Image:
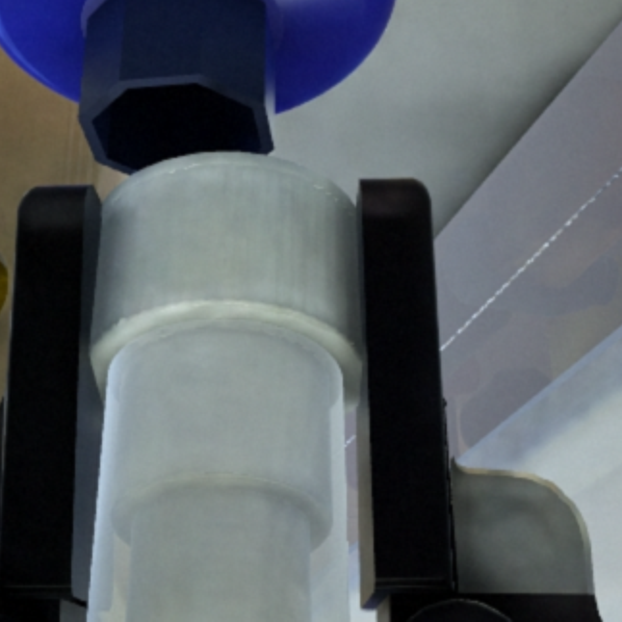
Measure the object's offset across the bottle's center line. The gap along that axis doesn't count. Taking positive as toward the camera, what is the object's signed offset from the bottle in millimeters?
+3 mm
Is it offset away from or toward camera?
Toward
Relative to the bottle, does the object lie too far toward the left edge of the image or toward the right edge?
It lies too far toward the right edge.
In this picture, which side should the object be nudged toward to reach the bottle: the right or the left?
It should be nudged toward the left.
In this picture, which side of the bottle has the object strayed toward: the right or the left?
It has strayed toward the right.
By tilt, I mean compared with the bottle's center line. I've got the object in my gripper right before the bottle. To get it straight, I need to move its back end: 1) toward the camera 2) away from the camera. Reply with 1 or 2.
2
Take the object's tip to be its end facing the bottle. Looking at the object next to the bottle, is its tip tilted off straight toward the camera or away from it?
Its tip is tilted off away from the camera.
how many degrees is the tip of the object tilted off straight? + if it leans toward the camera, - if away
-6.2°
